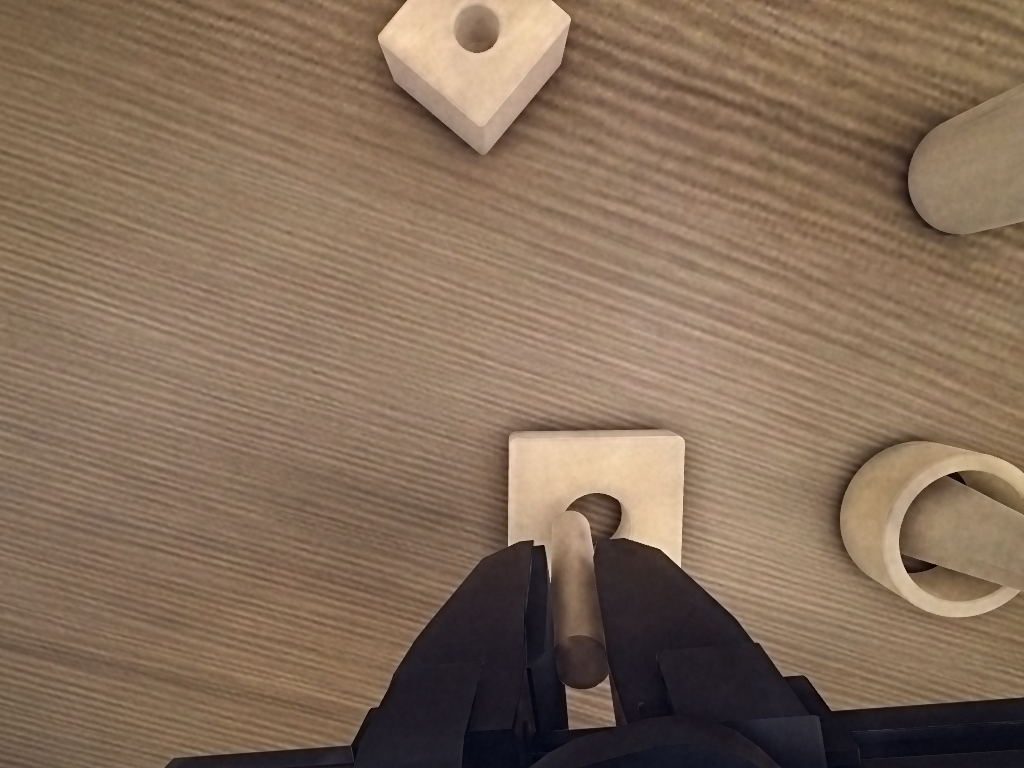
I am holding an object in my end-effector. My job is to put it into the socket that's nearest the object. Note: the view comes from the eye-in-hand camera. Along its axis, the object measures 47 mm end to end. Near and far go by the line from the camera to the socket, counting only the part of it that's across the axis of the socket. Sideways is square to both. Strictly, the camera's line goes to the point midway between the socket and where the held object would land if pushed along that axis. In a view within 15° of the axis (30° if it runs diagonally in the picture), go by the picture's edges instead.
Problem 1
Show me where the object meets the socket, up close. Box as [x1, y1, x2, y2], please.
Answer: [480, 430, 690, 640]
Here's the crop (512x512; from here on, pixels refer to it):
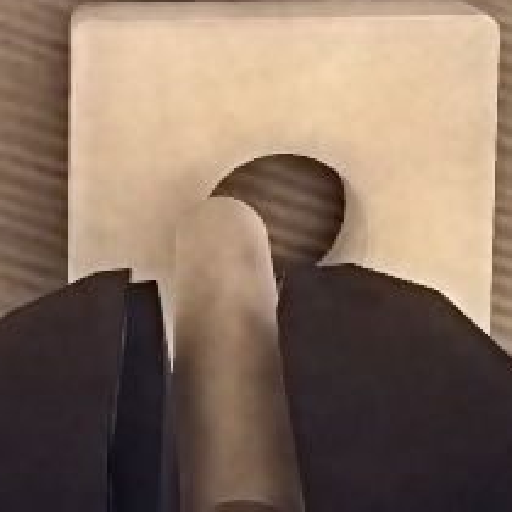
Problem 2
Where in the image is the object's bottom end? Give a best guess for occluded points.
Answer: (221, 237)
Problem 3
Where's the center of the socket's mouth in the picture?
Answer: (283, 240)
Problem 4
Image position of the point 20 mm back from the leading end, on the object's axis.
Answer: (228, 342)
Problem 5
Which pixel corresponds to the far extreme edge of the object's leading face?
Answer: (239, 277)
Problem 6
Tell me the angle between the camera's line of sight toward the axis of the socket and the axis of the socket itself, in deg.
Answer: 24
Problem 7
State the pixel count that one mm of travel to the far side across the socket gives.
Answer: 9.5
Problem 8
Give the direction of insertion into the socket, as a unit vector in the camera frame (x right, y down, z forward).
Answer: [-0.03, -0.09, 1.00]
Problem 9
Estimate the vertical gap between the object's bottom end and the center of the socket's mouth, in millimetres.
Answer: 4.1
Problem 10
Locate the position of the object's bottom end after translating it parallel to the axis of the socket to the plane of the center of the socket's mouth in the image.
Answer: (215, 221)
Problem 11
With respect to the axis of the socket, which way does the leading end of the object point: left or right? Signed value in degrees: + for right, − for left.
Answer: 7
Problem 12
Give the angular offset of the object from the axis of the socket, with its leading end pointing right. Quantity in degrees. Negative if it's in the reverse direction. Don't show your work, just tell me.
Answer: 7
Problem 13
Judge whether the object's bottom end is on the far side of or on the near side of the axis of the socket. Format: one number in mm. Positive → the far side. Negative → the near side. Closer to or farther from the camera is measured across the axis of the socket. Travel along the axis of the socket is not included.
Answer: -4.7
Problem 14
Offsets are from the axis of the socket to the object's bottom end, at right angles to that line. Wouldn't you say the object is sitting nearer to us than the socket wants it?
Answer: Yes
